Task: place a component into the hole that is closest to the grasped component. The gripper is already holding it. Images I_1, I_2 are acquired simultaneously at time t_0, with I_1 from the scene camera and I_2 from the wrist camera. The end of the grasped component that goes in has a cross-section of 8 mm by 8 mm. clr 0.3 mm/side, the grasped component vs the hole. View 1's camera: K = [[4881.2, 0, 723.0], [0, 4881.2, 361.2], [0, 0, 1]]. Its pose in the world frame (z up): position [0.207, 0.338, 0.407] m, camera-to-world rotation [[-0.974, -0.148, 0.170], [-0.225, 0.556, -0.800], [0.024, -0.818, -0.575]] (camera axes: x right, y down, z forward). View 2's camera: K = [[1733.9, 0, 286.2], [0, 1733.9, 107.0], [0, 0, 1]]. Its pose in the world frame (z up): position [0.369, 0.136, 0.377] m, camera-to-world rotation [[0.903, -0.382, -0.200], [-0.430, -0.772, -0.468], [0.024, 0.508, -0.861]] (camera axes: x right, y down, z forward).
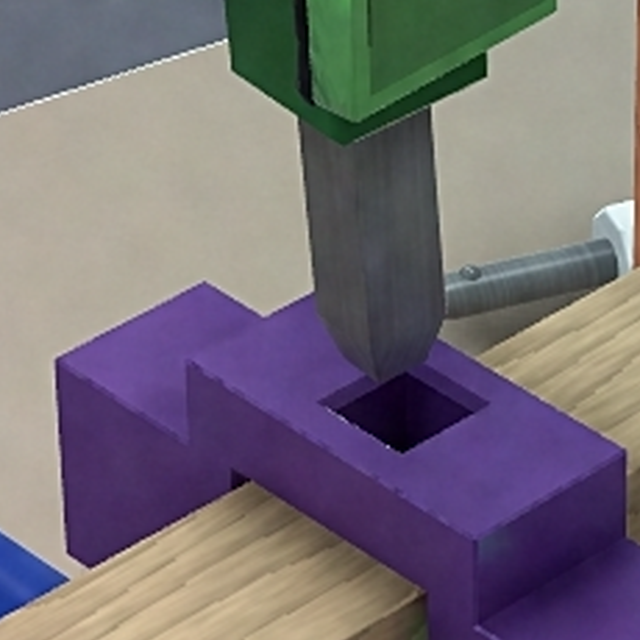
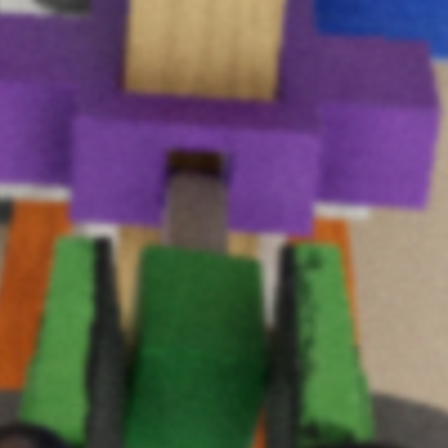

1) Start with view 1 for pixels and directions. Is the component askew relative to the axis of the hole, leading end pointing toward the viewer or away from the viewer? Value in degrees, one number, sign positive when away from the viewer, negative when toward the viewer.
2

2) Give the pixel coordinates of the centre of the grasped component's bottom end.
[385, 360]

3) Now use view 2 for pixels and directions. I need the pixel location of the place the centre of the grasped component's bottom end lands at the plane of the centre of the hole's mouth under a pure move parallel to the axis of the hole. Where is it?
[194, 167]

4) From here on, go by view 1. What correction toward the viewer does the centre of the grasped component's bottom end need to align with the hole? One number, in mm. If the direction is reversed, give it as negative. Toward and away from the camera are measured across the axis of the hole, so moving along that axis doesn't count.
-1.5

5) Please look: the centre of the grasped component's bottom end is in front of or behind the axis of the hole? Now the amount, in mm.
in front, 1.5 mm

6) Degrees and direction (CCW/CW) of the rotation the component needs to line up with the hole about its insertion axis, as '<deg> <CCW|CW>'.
6 CCW

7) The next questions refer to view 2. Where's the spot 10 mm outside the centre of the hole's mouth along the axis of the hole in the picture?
[193, 218]

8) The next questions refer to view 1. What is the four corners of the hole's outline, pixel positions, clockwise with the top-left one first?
[325, 402], [406, 358], [481, 403], [401, 449]

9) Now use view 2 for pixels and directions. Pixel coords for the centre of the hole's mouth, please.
[194, 179]

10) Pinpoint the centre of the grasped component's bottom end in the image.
[193, 188]

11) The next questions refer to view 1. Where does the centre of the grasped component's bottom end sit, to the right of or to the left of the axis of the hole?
left

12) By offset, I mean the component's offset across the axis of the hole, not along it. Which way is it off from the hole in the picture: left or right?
Left

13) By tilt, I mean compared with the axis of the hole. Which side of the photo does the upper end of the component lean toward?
The left.

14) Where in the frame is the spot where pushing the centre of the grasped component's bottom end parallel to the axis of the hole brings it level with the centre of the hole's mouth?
[386, 413]

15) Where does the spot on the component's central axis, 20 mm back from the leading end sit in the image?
[368, 163]

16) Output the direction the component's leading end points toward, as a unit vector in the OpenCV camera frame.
[0.03, 0.80, 0.60]

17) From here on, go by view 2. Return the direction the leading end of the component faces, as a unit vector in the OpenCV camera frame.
[-0.05, -0.46, 0.89]

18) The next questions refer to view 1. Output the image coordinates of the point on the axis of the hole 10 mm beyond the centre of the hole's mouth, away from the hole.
[402, 305]

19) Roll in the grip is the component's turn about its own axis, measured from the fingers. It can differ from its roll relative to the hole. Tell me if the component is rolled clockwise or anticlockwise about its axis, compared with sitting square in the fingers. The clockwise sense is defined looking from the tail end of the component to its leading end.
clockwise

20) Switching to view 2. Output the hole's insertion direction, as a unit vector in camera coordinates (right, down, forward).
[-0.02, -0.51, 0.86]

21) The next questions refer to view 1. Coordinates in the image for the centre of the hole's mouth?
[403, 403]

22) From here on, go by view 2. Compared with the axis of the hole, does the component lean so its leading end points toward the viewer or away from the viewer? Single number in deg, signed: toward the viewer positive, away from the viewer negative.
-3

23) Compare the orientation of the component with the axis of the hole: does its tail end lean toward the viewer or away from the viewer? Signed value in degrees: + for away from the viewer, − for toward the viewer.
-3
